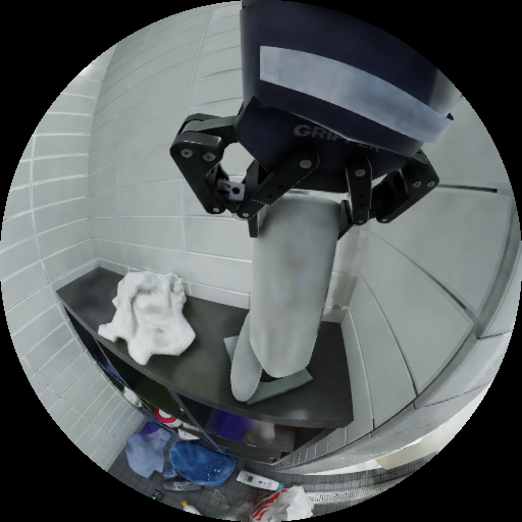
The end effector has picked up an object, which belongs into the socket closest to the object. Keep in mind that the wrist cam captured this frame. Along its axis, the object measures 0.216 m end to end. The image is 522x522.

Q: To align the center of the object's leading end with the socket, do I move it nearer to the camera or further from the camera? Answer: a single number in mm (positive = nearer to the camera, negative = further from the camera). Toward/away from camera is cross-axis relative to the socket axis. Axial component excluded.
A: -17.9
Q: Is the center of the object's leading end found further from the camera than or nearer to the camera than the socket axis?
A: nearer
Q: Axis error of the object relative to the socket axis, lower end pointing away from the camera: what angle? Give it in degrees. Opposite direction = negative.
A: -4
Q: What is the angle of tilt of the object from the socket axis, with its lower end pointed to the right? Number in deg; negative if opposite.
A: 2
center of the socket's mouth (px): (267, 357)
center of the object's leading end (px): (277, 353)
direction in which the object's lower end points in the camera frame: [-0.04, 0.95, 0.31]
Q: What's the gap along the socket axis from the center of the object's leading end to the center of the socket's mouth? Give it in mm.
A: Hard to tell at this size: about 23 to 52 mm. A closer look would help.
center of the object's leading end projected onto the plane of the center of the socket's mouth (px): (274, 368)
